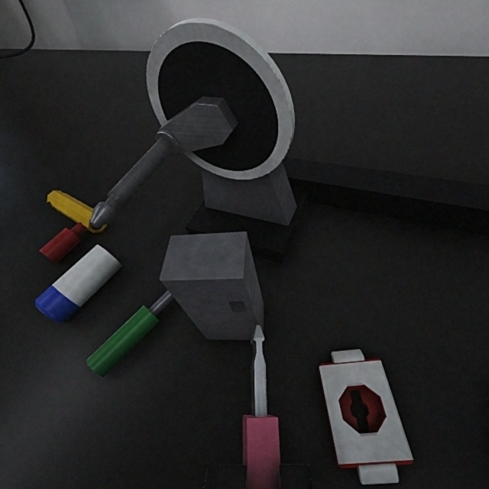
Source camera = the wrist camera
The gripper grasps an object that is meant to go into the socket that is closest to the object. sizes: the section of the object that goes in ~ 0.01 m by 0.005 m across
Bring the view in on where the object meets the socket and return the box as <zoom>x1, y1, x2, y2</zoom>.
<zoom>190, 280, 330, 420</zoom>
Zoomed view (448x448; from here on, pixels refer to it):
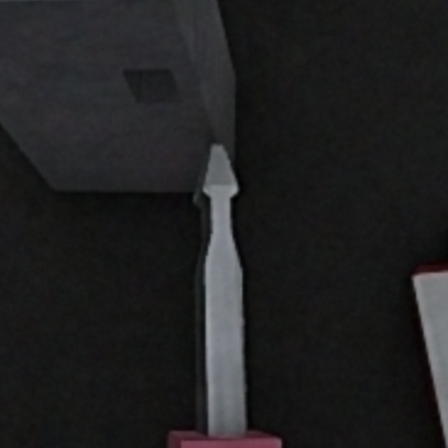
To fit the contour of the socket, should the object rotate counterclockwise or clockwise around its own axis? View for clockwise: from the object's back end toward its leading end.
counterclockwise
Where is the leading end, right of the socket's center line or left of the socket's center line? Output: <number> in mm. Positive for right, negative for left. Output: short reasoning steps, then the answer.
Leading end at [214, 149], socket at [153, 87]
Gap along the axis ≈ 9.4 mm
Pushed straight in, it lands at [216, 88]
Its miss has a component of 63.0 px right
Scale that way ≈ 6.65 px/mm
Offset = 63.0 / 6.65 = 9.5 mm
Final answer: 9.5
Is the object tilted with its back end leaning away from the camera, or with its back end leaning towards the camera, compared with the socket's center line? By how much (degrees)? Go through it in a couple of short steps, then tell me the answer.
If it were straight, the object would be seen about 70° from end-on
It's seen about 78° from end-on
Its back end leans 78 - 70 = 8° away from the camera, so its leading end points towards the camera
Final answer: away, 8°
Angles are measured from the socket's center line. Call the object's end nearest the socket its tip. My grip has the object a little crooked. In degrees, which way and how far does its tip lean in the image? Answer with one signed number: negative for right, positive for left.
4°
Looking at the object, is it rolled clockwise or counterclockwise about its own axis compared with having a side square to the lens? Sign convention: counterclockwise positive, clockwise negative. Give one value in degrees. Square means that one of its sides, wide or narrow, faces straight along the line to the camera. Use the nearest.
-8
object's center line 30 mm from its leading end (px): [220, 386]
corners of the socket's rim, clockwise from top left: [121, 69], [170, 69], [183, 103], [136, 103]
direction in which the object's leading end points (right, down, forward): [0.00, -0.88, 0.47]
